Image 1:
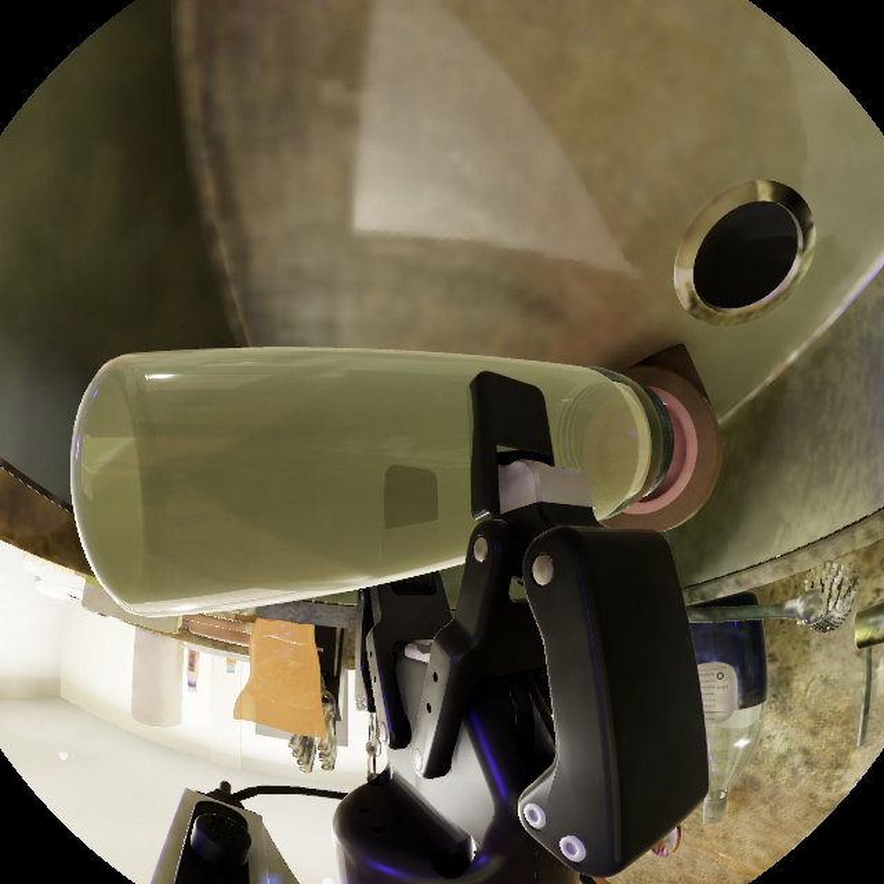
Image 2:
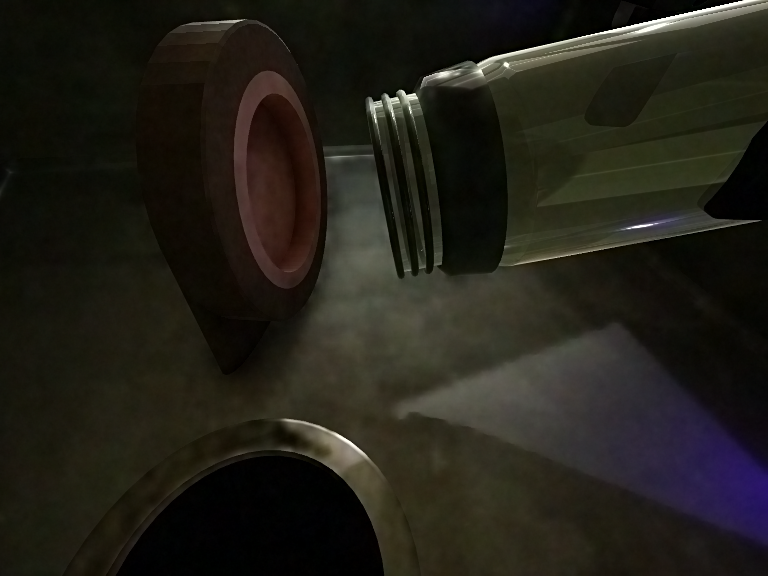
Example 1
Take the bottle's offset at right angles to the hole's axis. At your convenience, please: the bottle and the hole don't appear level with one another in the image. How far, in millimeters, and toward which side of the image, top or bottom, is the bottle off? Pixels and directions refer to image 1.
Toward the top, 2.4 mm
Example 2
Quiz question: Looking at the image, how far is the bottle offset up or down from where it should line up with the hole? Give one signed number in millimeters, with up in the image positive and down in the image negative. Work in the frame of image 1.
+2.4 mm
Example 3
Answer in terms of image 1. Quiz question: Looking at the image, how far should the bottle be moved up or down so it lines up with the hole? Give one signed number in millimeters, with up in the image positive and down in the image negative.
-2.4 mm
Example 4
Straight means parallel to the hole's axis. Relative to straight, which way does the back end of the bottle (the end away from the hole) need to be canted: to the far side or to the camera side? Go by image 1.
Camera side
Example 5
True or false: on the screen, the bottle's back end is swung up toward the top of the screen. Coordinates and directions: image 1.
False
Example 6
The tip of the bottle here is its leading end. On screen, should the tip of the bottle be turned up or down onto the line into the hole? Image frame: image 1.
down
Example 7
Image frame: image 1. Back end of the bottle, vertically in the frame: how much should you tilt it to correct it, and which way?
12°, up
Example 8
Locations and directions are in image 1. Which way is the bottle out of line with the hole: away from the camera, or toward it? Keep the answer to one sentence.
It is out of line toward the camera.
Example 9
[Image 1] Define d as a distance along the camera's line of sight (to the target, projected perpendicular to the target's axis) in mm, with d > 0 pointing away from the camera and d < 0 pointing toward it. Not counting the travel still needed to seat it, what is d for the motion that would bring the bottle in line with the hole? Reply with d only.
5.5
